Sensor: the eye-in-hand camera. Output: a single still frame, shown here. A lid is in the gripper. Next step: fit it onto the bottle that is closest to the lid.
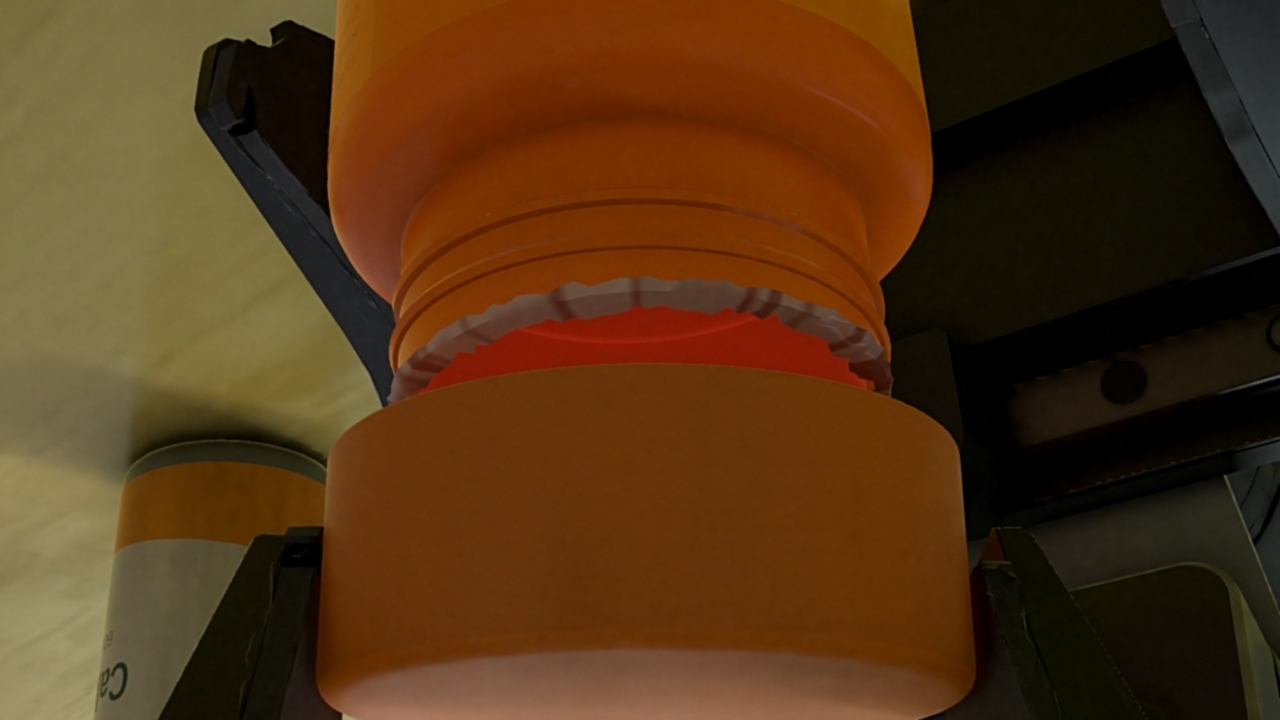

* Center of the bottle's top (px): (644, 415)
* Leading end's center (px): (643, 474)
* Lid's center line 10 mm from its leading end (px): (644, 596)
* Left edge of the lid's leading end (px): (334, 478)
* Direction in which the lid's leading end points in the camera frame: [-0.01, -0.93, 0.37]
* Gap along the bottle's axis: 4 mm
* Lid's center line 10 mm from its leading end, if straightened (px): (649, 592)
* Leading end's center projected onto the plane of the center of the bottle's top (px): (641, 433)
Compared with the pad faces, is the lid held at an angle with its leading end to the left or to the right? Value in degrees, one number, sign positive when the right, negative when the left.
0
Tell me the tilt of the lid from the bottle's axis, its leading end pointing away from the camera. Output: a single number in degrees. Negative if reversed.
-6
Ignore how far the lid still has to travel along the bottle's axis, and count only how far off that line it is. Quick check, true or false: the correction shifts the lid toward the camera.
True
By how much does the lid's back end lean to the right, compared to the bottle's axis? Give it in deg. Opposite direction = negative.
-2
